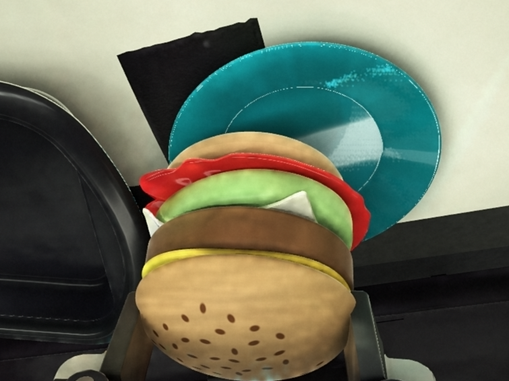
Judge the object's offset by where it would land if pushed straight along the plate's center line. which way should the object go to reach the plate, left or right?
right

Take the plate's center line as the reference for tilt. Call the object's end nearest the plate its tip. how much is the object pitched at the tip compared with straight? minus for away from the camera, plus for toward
+12°

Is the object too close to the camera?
Yes.

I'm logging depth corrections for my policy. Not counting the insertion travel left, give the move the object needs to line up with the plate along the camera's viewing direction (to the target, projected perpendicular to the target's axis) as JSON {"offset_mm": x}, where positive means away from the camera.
{"offset_mm": 2.3}
